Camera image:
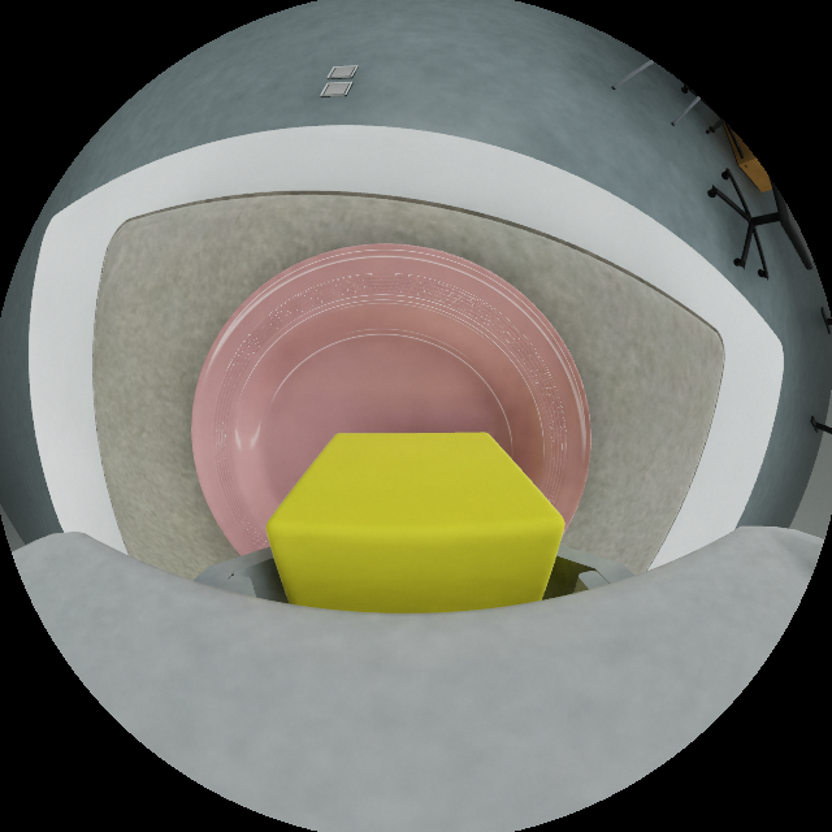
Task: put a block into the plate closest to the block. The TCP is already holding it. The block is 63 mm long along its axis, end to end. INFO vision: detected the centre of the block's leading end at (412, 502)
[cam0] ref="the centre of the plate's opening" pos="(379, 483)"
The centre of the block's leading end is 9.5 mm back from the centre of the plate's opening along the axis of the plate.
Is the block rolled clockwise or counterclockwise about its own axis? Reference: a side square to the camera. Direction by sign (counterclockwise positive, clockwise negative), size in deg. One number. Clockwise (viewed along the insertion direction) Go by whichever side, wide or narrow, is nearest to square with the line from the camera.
-1

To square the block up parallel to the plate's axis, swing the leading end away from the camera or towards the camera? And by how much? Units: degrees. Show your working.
Leading end at (412, 502)
50 mm back along its center line: (415, 593)
If it were straight, that would be at (413, 594)
The difference has a component of 1.6 px towards the camera
At about 2.42 px/mm, that's 1.6 / 2.42 = 0.7 mm
Its rear end leans asin(0.7 / 50) = 1° that way, so its leading end points away from the camera
=> Towards, 1 degree
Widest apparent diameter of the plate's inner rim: 392 px
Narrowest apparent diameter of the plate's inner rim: 367 px
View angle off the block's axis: 30 degrees
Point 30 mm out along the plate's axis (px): (370, 522)
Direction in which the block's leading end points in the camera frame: [-0.03, -0.22, 0.97]
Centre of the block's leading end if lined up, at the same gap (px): (376, 494)
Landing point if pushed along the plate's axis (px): (412, 491)
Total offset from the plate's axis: 14.8 mm
